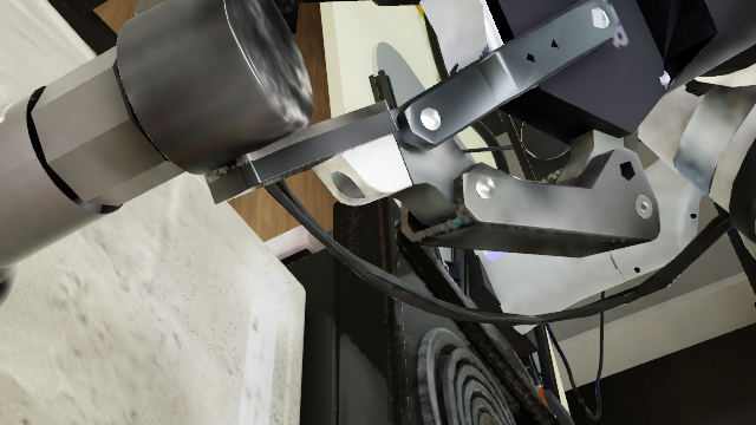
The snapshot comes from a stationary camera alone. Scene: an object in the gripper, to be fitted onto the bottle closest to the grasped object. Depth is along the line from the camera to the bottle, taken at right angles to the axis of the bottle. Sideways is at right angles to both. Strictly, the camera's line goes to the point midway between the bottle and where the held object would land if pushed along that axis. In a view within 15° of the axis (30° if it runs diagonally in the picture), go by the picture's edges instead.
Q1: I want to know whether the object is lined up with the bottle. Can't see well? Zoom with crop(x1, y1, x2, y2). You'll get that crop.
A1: crop(90, 0, 350, 260)
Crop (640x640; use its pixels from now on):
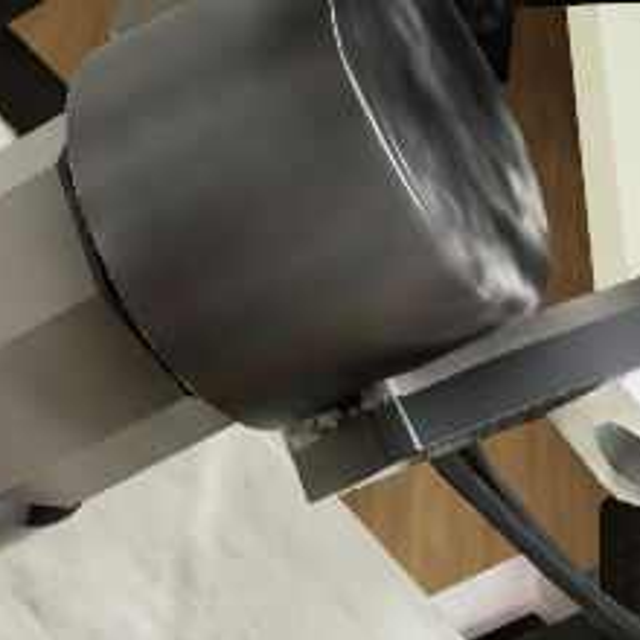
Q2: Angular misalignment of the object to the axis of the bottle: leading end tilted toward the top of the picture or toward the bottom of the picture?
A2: up
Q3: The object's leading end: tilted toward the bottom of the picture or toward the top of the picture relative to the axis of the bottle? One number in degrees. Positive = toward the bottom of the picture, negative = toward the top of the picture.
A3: -3
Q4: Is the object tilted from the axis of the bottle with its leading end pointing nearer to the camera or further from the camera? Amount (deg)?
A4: nearer, 1°
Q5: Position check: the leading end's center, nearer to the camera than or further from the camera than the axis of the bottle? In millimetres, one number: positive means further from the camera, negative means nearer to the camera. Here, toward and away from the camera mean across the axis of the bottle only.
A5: -3.6
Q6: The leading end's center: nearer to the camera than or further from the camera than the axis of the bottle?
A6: nearer
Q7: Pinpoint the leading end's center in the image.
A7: (195, 241)
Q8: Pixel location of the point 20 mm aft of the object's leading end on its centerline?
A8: (408, 140)
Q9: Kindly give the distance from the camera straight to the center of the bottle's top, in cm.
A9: 18.9 cm
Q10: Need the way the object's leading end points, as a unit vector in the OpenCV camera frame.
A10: [-0.89, 0.36, 0.27]
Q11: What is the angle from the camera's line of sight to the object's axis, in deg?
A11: 65°
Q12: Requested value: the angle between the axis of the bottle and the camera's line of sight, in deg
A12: 63°
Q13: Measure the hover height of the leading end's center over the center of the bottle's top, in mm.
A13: 4.0 mm
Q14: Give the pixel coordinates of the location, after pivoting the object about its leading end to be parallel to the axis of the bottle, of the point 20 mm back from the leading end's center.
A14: (401, 130)
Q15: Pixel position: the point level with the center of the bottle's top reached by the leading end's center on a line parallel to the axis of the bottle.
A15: (155, 263)
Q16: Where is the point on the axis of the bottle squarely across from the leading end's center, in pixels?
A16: (214, 236)
